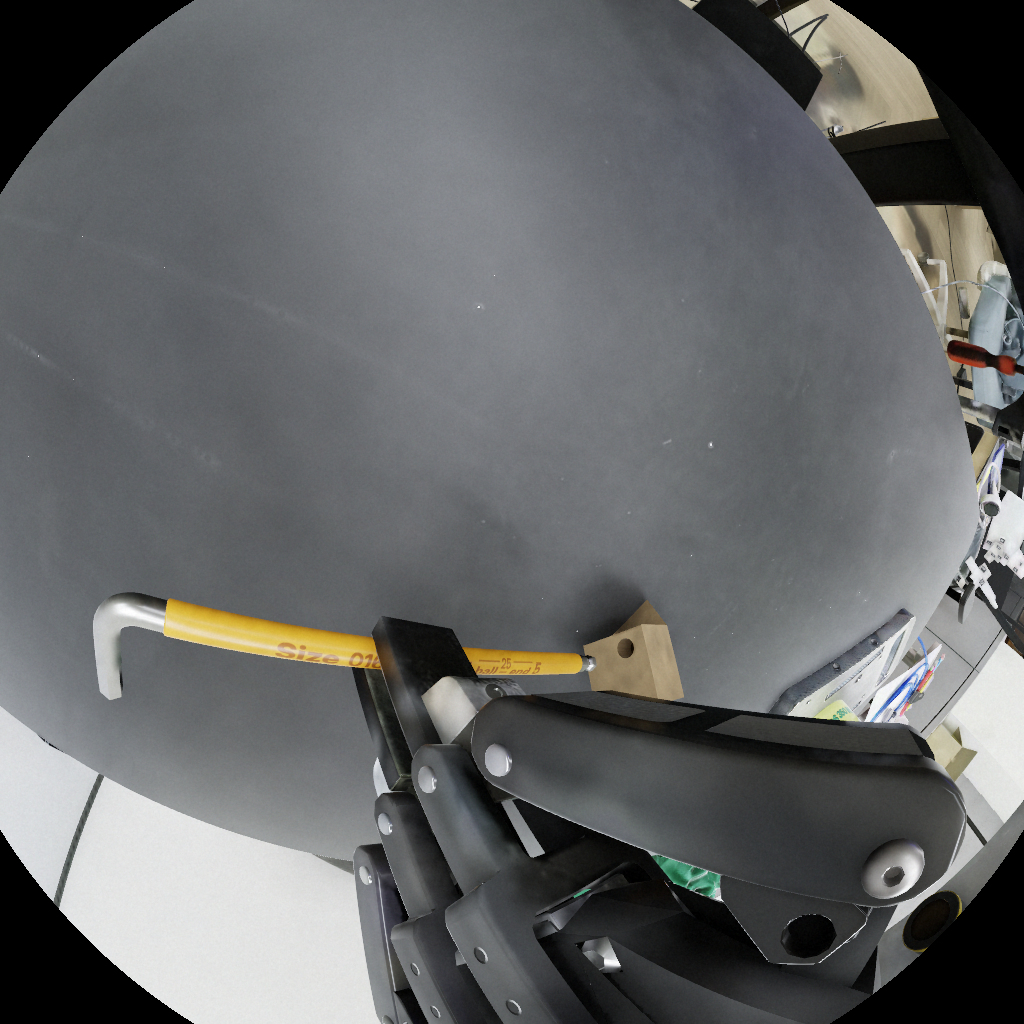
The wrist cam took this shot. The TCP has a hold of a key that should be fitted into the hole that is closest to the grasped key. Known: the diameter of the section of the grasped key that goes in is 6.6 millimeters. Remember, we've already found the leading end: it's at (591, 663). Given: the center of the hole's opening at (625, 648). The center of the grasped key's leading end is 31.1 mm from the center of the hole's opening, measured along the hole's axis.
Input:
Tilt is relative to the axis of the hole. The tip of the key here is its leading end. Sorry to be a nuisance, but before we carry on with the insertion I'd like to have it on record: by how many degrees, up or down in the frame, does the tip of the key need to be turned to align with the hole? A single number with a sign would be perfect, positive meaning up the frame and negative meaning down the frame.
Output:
+2°
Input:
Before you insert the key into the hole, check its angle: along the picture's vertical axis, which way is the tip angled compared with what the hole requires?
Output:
Down
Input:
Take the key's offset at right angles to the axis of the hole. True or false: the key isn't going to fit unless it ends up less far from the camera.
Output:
False
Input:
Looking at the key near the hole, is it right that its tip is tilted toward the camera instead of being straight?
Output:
No
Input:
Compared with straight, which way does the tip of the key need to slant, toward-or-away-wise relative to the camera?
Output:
Toward the camera
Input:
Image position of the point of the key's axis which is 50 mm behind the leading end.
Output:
(498, 662)
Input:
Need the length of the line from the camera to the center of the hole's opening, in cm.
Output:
19.5 cm
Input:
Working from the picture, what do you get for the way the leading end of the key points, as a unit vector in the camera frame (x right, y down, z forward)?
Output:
[0.70, 0.27, 0.66]
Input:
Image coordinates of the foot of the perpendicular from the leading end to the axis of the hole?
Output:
(582, 649)
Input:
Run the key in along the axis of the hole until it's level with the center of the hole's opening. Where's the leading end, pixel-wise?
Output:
(634, 659)
